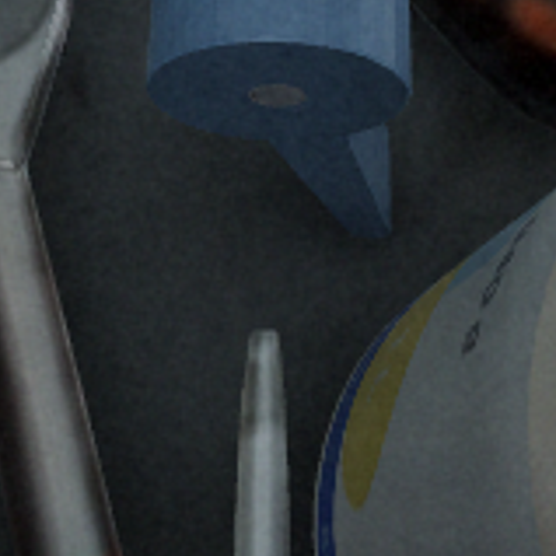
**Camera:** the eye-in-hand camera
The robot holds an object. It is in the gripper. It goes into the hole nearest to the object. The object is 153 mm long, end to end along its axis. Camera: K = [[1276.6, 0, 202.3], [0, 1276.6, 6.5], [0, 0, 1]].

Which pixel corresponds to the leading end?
(264, 329)

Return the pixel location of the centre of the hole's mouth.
(277, 95)

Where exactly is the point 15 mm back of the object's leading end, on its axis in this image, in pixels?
(263, 447)

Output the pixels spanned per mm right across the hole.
6.8

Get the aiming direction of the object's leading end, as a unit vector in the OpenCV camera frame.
[0.03, -0.96, 0.29]

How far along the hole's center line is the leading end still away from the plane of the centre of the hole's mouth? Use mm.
34.6 mm

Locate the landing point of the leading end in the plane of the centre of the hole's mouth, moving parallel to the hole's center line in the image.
(271, 90)

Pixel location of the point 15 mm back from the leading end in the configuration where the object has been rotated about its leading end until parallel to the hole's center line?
(260, 446)

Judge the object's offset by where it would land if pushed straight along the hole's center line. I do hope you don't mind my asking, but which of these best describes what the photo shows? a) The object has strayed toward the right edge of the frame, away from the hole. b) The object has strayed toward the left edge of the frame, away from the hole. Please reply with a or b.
b

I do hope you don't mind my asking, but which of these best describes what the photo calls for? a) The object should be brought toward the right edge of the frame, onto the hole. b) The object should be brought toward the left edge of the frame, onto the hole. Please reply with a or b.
a

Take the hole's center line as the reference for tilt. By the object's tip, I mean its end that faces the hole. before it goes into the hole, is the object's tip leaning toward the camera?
yes

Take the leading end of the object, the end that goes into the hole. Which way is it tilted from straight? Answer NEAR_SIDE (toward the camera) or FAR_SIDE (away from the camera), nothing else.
NEAR_SIDE

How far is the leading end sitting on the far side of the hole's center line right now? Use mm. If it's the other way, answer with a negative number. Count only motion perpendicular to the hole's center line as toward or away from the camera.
-2.0

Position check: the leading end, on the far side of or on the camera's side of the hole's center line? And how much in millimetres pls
2.0 mm to the camera's side

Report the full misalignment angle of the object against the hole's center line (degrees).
9.2
